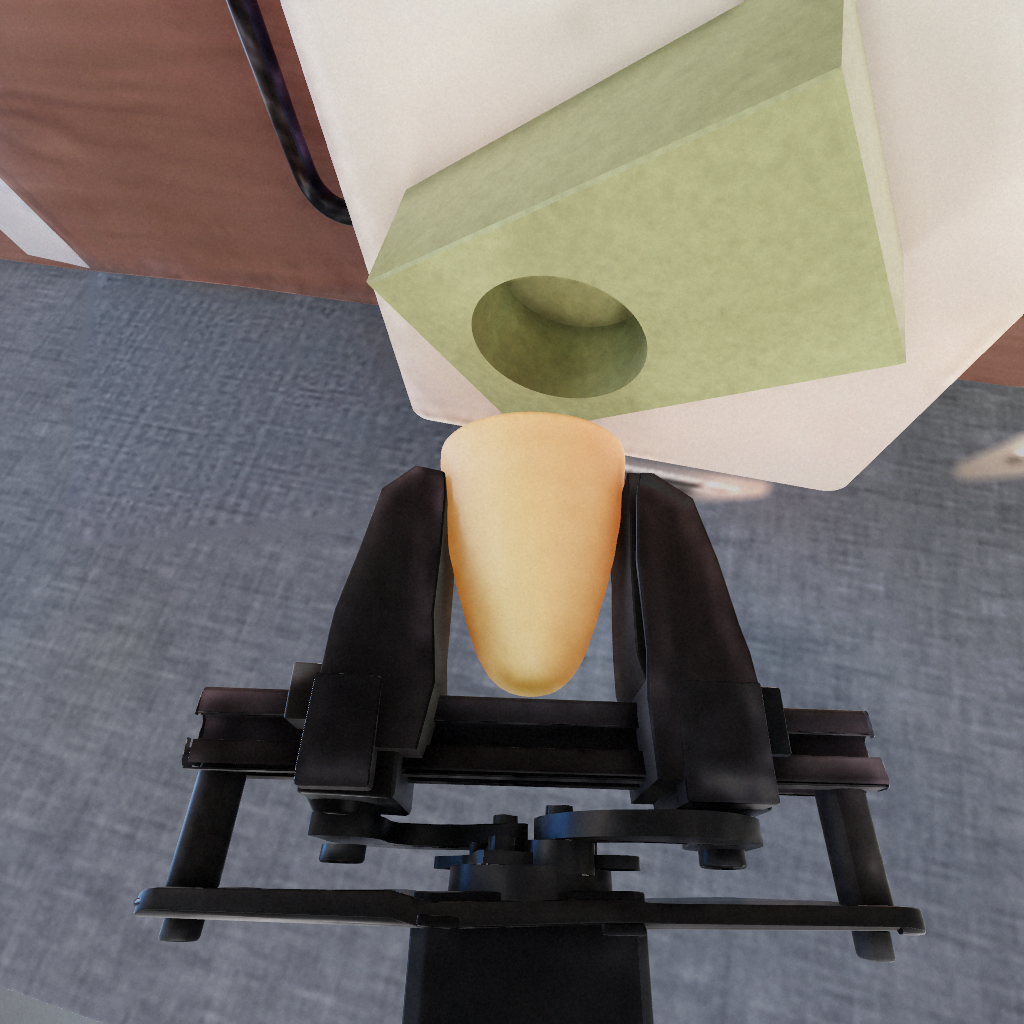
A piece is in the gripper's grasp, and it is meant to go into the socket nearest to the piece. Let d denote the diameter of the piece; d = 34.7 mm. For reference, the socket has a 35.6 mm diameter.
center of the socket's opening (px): (557,344)
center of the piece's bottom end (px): (532,455)
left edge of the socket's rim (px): (470,322)
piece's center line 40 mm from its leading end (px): (529,669)
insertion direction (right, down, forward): [0.23, -0.89, 0.39]
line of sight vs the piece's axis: 64°
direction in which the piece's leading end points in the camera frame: [0.02, -0.93, 0.36]
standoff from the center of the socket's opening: 23.5 mm
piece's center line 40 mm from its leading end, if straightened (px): (480,661)
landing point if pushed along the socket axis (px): (557,357)
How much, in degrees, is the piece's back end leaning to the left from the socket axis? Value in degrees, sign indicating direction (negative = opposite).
-12
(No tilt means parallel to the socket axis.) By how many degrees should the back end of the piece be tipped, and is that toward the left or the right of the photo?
12°, toward the left.
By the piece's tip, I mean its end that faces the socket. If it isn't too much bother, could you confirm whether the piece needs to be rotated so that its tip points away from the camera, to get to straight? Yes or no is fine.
Yes
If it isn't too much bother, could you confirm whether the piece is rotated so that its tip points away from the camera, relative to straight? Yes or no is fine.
No
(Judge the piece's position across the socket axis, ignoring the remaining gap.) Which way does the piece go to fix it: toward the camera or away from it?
Toward the camera, 4.1 mm.
